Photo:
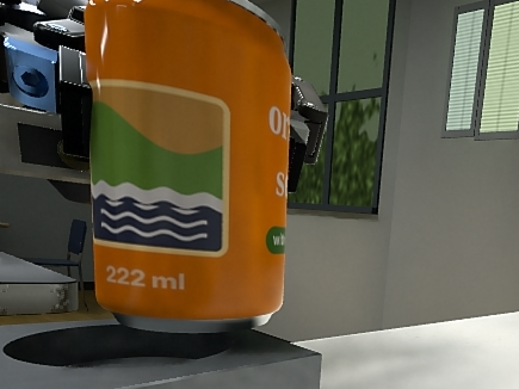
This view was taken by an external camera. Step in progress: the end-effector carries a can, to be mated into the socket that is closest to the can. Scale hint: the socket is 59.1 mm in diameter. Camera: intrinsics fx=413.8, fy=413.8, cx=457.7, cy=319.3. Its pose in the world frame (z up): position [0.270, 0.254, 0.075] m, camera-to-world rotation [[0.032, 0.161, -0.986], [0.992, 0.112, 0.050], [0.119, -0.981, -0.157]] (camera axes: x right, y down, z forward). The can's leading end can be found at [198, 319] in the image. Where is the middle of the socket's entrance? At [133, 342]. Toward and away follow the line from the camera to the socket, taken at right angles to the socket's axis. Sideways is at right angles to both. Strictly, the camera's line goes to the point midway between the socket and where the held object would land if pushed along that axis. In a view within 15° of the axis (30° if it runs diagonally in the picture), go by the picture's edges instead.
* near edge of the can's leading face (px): [203, 334]
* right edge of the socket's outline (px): [233, 340]
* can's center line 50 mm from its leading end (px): [198, 182]
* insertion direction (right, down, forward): [-0.12, 0.98, 0.16]
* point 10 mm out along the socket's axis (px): [133, 312]
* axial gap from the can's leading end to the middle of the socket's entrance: 0.60 cm
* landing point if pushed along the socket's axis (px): [198, 334]

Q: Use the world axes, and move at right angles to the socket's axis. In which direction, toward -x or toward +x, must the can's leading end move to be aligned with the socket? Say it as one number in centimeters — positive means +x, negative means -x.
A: 1.88

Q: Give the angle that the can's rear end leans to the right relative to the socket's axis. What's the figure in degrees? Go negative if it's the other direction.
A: -1

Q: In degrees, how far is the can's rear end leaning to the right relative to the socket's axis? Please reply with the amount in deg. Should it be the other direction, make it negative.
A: -1

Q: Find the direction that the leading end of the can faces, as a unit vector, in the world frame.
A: [-0.02, 0.01, -1.00]

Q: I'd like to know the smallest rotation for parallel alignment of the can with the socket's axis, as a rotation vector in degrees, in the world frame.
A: [-1, -1, 0]

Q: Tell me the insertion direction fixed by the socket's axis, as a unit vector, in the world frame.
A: [0.00, 0.00, -1.00]

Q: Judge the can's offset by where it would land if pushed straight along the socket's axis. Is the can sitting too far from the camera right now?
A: Yes

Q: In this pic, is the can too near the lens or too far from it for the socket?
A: Too far

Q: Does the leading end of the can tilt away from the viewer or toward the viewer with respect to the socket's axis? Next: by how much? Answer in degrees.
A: away, 1°
